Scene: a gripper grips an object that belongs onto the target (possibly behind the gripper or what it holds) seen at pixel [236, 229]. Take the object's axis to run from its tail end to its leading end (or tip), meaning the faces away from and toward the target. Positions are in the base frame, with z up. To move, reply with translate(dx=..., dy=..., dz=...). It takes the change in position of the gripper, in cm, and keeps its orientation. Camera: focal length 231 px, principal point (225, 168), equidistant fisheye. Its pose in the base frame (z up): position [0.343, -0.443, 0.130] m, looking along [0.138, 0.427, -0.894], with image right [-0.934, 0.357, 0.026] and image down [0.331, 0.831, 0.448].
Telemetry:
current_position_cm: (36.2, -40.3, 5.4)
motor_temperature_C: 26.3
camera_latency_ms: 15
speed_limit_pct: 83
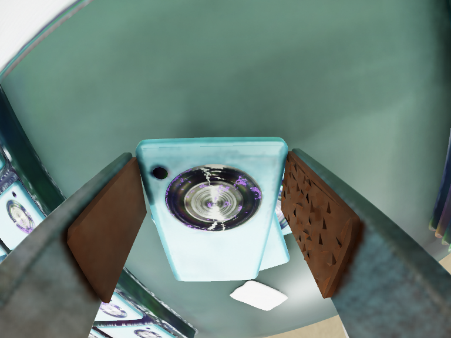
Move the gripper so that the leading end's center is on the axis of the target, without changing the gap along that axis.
translate(dx=-0.4, dy=2.8, dz=0.0)

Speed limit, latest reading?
83%

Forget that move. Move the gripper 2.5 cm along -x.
translate(dx=-2.5, dy=0.0, dz=0.0)
